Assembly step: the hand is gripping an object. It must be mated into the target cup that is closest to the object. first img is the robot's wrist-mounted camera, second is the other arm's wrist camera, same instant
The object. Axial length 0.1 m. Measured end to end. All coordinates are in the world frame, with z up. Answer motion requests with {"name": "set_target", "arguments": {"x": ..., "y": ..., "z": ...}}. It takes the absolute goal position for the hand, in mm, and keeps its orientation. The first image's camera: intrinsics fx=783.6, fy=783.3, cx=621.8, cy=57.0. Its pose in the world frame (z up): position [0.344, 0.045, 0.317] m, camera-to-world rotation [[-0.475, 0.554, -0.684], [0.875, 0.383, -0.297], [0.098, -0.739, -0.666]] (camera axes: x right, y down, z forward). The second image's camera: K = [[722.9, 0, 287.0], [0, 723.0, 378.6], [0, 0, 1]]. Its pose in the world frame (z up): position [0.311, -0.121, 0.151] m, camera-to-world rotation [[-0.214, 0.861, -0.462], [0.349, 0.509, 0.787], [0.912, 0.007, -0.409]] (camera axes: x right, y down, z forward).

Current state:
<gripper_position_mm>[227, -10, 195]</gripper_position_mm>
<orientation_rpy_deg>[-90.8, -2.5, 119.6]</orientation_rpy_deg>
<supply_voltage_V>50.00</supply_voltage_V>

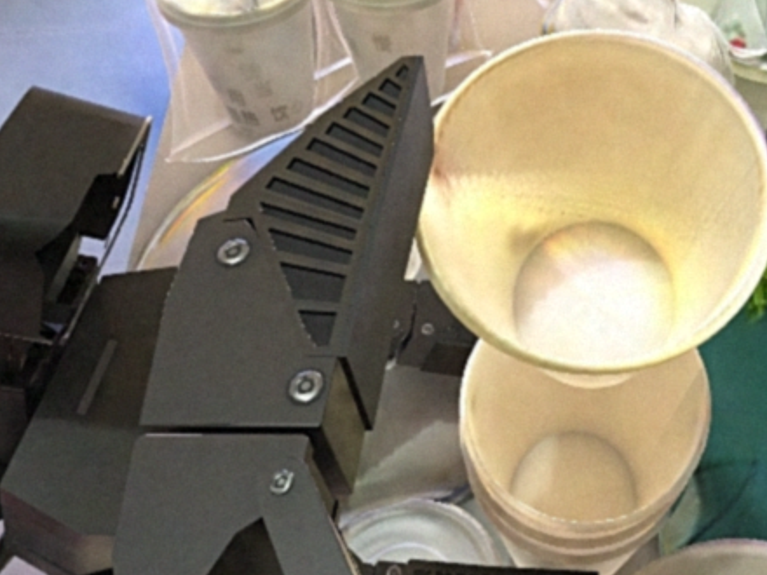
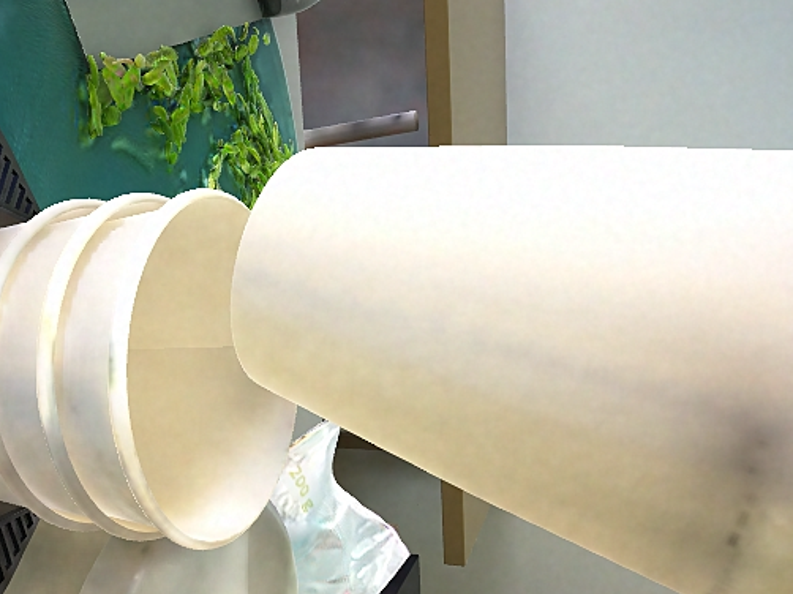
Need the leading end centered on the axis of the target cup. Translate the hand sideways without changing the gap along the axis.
{"name": "set_target", "arguments": {"x": 246, "y": 0, "z": 195}}
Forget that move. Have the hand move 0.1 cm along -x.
{"name": "set_target", "arguments": {"x": 226, "y": -10, "z": 195}}
